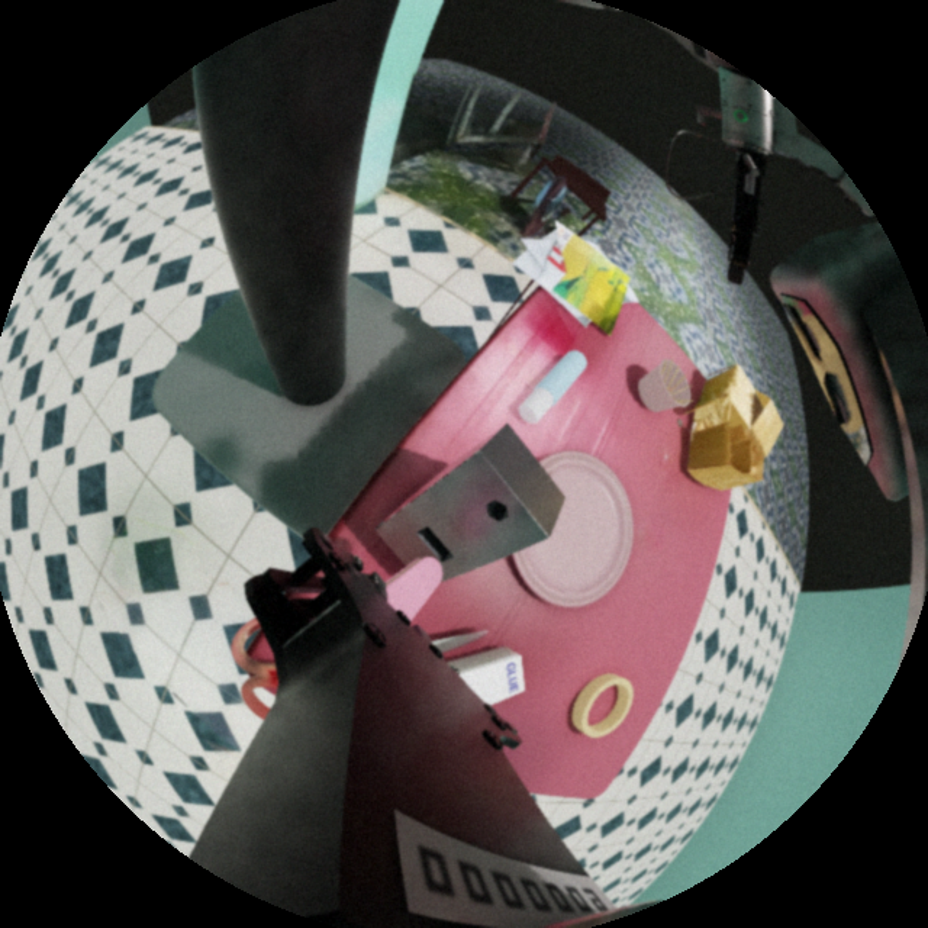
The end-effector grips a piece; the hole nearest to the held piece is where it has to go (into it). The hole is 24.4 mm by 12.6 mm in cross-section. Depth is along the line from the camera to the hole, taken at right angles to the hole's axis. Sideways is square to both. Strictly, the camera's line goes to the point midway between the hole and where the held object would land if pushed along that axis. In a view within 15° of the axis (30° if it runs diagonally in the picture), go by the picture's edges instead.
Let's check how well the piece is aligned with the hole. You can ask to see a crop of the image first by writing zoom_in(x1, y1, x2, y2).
zoom_in(360, 490, 520, 650)
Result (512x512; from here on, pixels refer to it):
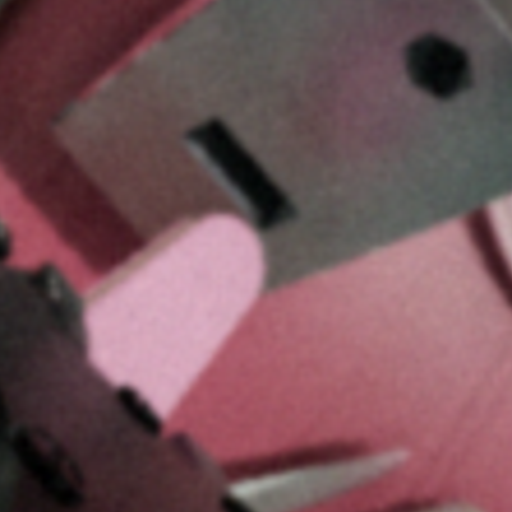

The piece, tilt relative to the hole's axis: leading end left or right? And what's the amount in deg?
Right, 5 degrees

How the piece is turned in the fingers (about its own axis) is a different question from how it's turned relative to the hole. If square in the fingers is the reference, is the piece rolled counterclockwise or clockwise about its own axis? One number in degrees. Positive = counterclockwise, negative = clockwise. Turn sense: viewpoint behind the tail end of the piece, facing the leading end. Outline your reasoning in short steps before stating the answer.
Across its leading end, its midline runs from (225, 215) to (252, 259)
Square in the fingers, that would run from (222, 216) to (255, 258)
So it's rolled about 10° clockwise
Answer: -10

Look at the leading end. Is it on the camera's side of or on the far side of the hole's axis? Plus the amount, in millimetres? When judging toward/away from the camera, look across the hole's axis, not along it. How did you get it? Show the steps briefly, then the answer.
Leading end at (238, 237), hole at (239, 176)
Gap along the axis ≈ 14.6 mm
Pushed straight in, it lands at (278, 187)
Its miss has a component of 16.0 px towards the camera
Scale that way ≈ 3.37 px/mm
Offset = 16.0 / 3.37 = 4.7 mm
Answer: Camera's side, 4.7 mm

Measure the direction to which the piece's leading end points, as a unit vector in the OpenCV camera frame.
[0.50, -0.36, 0.78]

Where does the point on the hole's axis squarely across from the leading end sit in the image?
(198, 224)

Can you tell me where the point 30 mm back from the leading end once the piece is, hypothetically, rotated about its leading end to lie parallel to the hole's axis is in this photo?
(143, 355)
